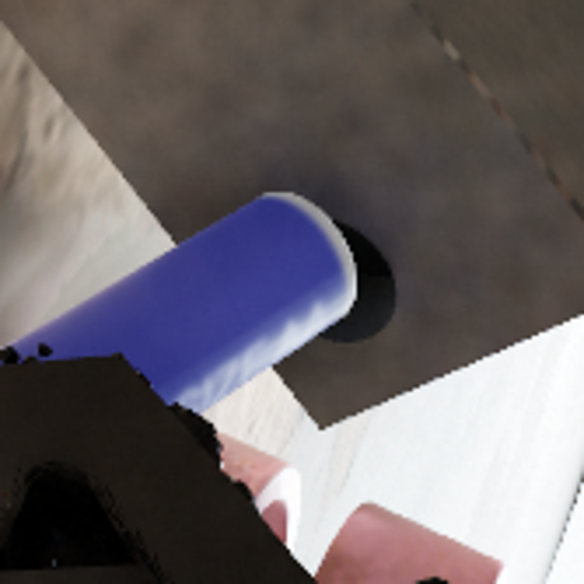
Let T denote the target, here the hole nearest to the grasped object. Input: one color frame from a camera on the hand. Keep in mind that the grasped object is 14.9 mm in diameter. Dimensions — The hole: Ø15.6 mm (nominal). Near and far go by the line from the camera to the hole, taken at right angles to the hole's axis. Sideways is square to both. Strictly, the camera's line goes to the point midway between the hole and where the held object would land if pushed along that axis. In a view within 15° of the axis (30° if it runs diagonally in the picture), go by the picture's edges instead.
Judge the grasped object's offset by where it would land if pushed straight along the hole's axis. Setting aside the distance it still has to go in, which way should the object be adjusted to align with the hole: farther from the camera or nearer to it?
Farther
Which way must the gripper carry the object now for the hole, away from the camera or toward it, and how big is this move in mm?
Away from the camera, 4 mm.
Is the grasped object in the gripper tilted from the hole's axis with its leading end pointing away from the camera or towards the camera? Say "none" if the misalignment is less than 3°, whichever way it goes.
Towards
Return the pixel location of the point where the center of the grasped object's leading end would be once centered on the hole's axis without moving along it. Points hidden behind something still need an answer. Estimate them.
(318, 290)
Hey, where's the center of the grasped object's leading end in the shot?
(313, 248)
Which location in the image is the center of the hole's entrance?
(326, 279)
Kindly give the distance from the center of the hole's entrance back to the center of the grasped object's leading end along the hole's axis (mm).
2 mm
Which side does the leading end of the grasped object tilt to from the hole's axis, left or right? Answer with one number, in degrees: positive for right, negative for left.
15
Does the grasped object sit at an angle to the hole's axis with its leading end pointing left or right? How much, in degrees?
Right, 15°
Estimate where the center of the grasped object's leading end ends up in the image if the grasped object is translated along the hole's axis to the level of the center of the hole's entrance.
(321, 237)
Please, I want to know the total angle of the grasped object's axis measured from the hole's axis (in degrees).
19°
